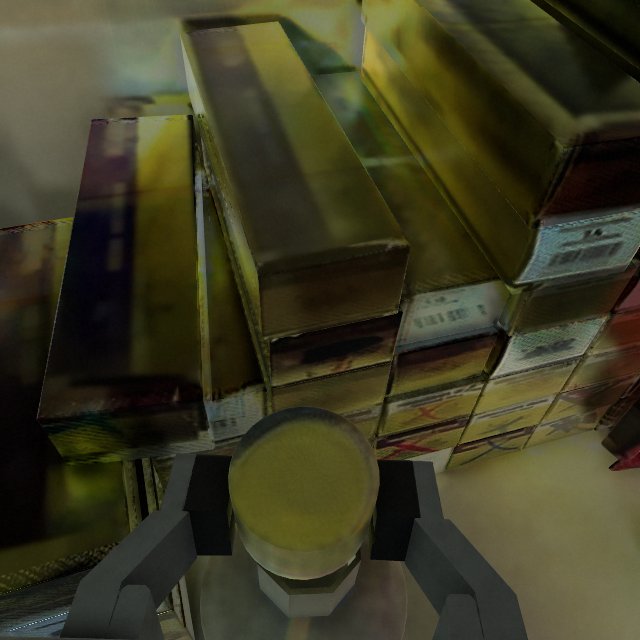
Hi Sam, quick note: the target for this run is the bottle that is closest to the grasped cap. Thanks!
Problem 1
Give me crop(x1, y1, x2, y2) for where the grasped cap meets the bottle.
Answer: crop(170, 390, 400, 620)
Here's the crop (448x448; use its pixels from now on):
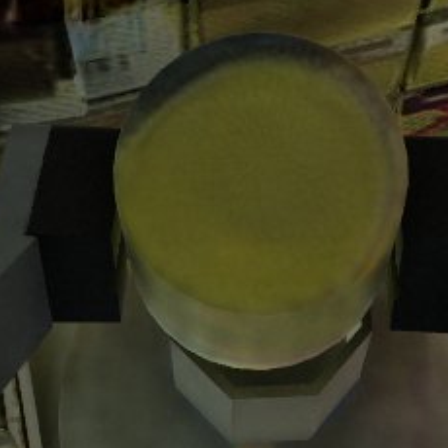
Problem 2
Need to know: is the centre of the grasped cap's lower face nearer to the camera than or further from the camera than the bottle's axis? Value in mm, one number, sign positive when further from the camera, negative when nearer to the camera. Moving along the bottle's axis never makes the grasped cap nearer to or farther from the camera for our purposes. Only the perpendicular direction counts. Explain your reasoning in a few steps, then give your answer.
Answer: Lower end at (259,233), bottle at (269,292)
Gap along the axis ≈ 7.2 mm
Pushed straight on, it lands at (258,255)
Its miss has a component of 35.9 px further from the camera
Scale that way ≈ 7.44 px/mm
Offset = 35.9 / 7.44 = 4.8 mm
Answer: +4.8
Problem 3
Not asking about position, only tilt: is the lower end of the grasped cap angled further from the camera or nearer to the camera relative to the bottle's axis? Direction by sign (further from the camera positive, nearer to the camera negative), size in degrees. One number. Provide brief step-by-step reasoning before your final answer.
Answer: Lower end at (259,233)
20 mm back along its center line: (260,174)
If it were straight, that would be at (262,164)
The difference has a component of 9.6 px nearer to the camera
At about 8.02 px/mm, that's 9.6 / 8.02 = 1.2 mm
Its top leans asin(1.2 / 20) = 3° that way, so its lower end points further from the camera
Answer: +3
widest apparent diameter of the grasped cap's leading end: 261 px
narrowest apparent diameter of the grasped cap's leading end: 257 px
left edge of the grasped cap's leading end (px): (129,226)
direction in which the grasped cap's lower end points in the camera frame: [-0.03, 0.61, 0.79]
